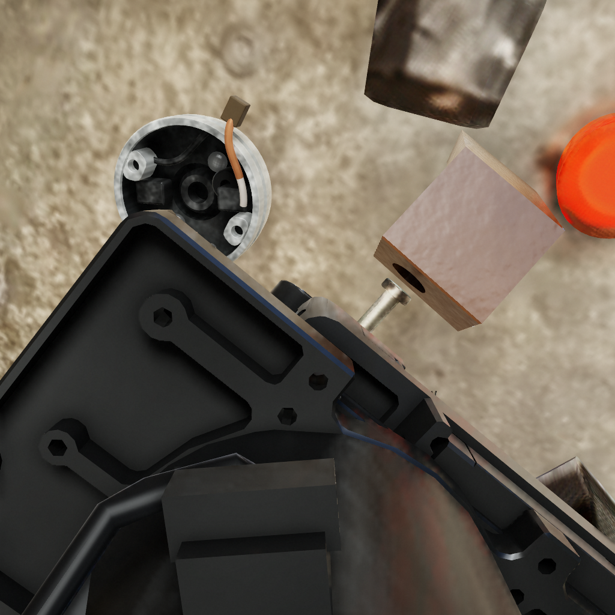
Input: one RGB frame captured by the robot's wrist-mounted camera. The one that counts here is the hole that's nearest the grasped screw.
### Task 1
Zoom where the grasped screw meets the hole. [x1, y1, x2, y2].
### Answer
[340, 240, 450, 350]
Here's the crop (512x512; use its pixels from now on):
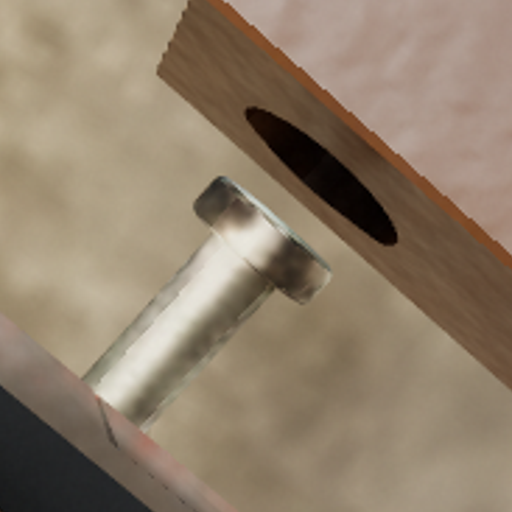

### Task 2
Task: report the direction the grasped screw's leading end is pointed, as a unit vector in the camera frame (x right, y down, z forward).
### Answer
[0.65, -0.74, -0.17]

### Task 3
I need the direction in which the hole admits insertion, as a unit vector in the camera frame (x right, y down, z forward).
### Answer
[0.68, -0.73, 0.09]

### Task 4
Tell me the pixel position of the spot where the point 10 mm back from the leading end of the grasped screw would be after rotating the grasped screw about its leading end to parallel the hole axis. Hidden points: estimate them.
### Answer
(172, 338)

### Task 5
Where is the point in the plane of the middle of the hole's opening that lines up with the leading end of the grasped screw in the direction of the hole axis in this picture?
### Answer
(323, 173)

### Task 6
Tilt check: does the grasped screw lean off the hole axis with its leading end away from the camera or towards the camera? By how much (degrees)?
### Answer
15° towards

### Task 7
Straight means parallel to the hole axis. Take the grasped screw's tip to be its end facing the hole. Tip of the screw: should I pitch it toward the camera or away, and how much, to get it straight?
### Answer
Away, 15°

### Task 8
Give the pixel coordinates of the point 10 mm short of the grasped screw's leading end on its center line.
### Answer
(172, 340)

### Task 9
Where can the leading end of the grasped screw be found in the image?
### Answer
(279, 221)

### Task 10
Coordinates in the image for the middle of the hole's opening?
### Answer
(322, 173)

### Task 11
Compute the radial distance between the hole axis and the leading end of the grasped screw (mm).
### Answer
0.1
